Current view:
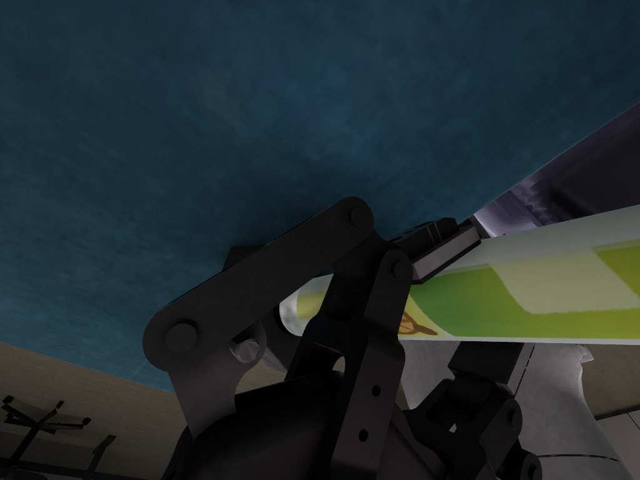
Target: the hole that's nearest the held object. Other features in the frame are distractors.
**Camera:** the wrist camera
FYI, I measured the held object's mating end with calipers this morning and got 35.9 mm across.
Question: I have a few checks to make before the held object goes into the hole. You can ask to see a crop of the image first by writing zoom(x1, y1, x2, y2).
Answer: zoom(210, 130, 490, 410)
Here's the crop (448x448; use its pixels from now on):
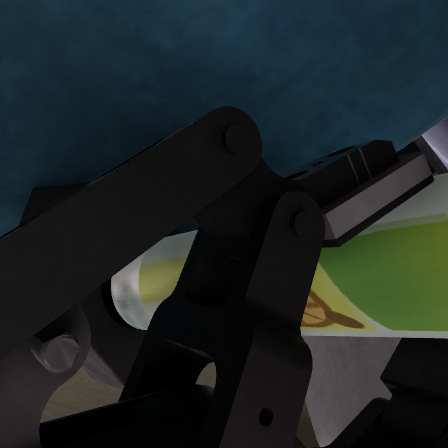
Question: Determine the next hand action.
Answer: Swing the held object's rear end 3 degrees toward the bottom of the picture and 3 degrees to the near side, pivoting on its leading end. Shift the held object 3 mm to the far side. Then guide it straight in.
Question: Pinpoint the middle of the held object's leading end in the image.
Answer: [143, 285]
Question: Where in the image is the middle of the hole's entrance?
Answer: [137, 285]
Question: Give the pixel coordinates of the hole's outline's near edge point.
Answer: [100, 285]
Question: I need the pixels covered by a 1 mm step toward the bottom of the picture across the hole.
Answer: 2.3
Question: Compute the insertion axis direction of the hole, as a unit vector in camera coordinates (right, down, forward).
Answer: [-0.60, 0.19, 0.78]
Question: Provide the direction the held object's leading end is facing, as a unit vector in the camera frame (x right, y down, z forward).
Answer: [-0.64, 0.24, 0.73]
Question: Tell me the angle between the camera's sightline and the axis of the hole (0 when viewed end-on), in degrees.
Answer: 32 degrees
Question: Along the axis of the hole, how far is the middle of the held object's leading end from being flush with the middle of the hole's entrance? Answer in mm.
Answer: 11 mm
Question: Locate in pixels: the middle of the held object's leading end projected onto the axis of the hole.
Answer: [150, 285]
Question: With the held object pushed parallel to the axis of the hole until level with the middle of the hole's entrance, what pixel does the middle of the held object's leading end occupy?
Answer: [130, 286]
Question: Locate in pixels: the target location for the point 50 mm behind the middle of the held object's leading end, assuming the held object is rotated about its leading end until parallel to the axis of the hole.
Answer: [222, 285]
